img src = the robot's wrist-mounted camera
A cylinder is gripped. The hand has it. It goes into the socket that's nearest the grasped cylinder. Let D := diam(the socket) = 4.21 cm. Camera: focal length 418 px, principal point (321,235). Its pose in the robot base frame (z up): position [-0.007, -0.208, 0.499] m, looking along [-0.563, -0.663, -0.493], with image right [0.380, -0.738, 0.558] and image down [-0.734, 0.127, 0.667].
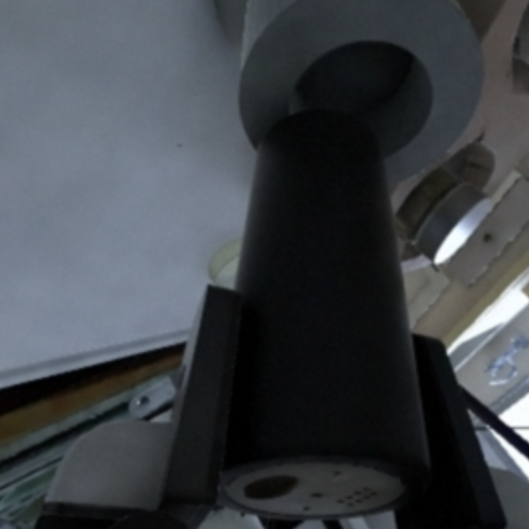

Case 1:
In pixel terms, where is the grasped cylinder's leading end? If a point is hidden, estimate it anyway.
(319,167)
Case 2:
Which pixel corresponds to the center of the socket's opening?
(361,110)
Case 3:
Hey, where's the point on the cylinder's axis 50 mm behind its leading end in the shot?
(320,291)
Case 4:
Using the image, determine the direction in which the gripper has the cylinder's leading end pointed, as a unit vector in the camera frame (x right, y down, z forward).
[-0.01, -0.69, 0.72]
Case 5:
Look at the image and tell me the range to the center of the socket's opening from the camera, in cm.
12.9 cm
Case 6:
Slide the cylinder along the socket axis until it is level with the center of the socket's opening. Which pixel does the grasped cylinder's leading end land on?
(318,157)
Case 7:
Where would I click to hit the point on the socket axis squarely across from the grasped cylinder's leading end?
(363,120)
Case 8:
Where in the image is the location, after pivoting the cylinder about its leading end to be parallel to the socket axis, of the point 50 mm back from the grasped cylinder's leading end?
(332,307)
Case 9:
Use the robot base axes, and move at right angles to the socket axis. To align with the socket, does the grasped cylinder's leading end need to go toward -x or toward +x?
+x
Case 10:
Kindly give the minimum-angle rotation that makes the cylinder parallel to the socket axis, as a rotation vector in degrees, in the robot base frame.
[6, -5, 4]
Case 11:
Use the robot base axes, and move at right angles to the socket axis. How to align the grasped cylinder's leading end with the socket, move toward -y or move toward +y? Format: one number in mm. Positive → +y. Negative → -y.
-1.9
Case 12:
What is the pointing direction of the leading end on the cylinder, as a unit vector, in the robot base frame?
[0.10, -0.56, -0.82]
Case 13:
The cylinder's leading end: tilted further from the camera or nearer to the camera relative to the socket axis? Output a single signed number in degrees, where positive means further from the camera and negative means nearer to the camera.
9
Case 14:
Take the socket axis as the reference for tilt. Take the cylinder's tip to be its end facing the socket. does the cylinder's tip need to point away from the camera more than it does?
no
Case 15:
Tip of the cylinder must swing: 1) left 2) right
1
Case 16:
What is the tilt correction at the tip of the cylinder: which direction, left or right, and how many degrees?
Left, 2°
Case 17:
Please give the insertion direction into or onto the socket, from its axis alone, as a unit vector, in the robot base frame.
[0.21, -0.45, -0.87]
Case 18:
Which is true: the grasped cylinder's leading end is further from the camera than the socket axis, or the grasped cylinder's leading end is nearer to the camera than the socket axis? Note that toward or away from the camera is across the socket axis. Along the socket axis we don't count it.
Further
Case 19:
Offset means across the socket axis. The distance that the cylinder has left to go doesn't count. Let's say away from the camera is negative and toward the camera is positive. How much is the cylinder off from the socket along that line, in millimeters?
-15.4 mm
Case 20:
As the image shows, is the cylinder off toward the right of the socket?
No
